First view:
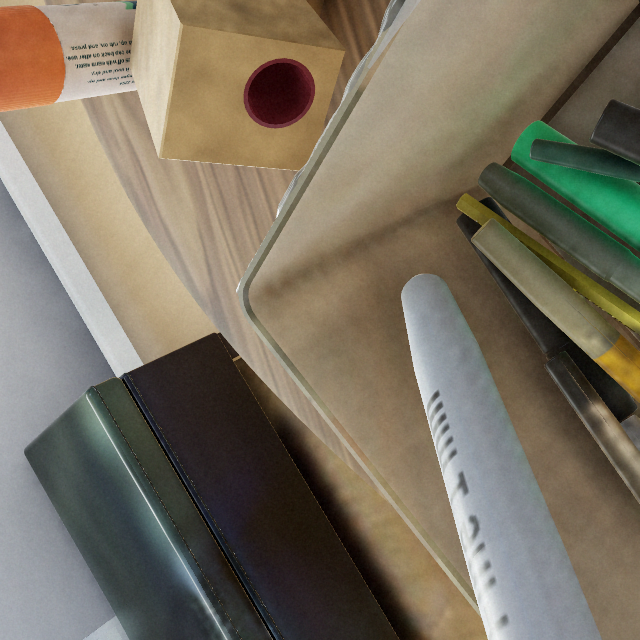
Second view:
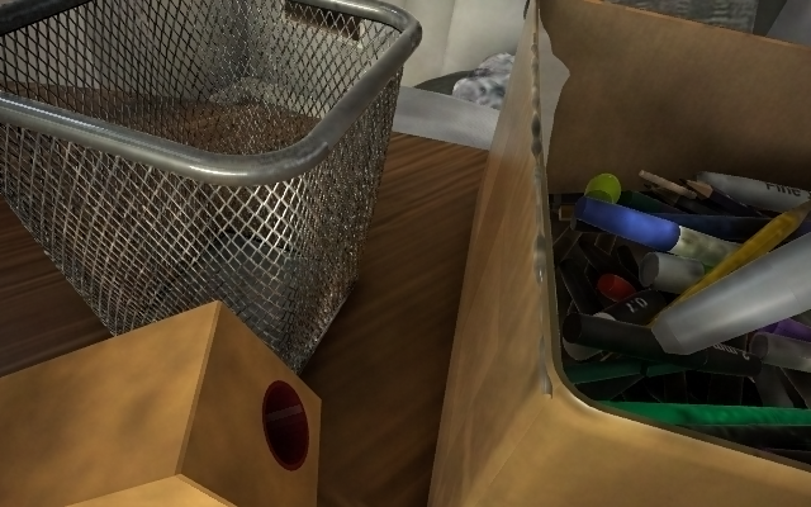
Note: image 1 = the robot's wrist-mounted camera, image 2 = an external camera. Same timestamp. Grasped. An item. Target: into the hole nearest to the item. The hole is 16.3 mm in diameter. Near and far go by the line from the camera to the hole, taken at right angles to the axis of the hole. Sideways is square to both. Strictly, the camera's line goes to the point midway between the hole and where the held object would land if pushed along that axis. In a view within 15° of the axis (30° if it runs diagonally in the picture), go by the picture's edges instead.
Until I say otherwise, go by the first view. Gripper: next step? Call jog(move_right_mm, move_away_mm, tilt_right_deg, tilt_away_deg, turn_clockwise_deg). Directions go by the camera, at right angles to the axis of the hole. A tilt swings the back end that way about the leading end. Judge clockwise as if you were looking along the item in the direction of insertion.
jog(-4.2, -5.1, 8, 11, 0)

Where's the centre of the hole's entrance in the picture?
(279, 94)

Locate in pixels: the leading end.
(421, 284)

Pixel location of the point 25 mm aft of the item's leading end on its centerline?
(451, 372)

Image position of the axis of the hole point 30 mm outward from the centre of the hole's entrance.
(315, 154)

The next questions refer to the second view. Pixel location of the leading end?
(657, 340)

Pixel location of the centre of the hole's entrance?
(287, 424)

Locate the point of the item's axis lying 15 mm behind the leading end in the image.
(738, 303)

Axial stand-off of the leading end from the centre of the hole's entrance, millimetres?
75 mm

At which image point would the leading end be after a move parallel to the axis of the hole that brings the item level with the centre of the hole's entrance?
(302, 440)

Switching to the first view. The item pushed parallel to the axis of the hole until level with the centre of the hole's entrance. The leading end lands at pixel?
(303, 100)
